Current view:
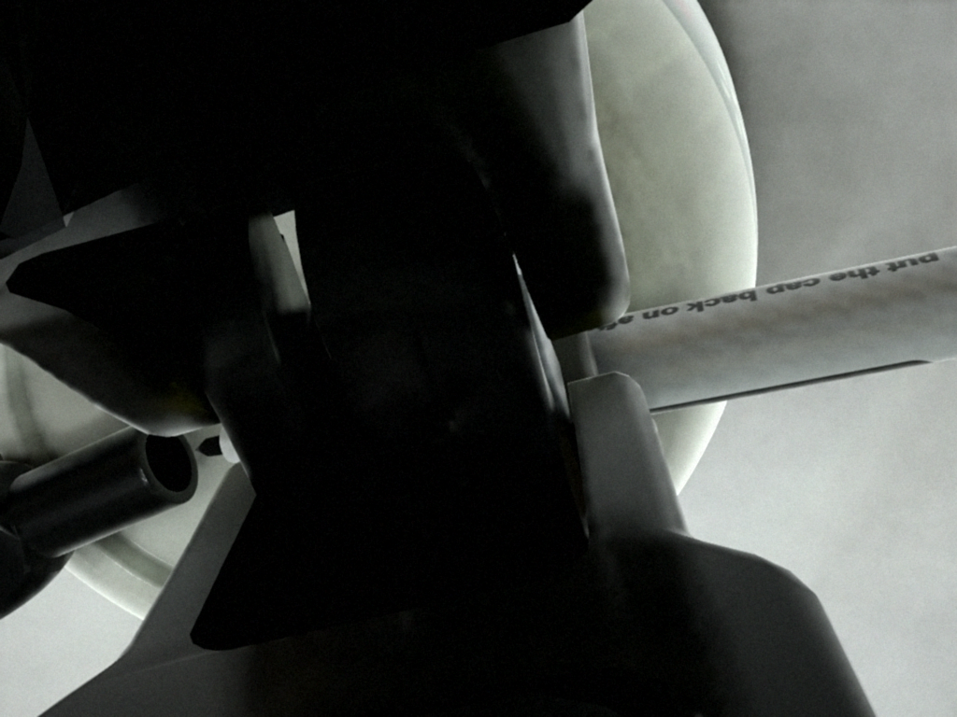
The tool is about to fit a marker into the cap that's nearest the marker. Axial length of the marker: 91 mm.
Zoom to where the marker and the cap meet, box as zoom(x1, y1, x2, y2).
zoom(90, 370, 260, 540)
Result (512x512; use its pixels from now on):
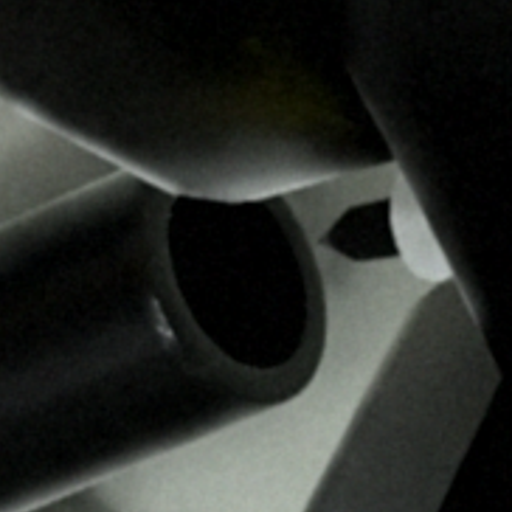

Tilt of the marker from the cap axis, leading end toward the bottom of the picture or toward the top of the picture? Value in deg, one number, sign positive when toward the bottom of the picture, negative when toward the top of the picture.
-11

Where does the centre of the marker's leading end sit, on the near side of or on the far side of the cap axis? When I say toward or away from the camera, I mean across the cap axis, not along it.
Near side

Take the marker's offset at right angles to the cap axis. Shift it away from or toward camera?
Away

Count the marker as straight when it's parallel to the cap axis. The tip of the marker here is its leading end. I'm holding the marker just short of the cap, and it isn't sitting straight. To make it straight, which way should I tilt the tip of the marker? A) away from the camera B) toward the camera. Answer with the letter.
A

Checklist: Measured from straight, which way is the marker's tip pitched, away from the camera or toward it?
The tip is pitched 4° toward the camera.
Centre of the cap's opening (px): (239, 270)
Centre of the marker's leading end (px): (316, 242)
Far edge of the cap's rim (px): (293, 247)
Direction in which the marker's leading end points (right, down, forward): [-0.95, 0.19, 0.24]
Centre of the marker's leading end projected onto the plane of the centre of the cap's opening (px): (212, 287)
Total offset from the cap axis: 1.9 mm
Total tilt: 12°
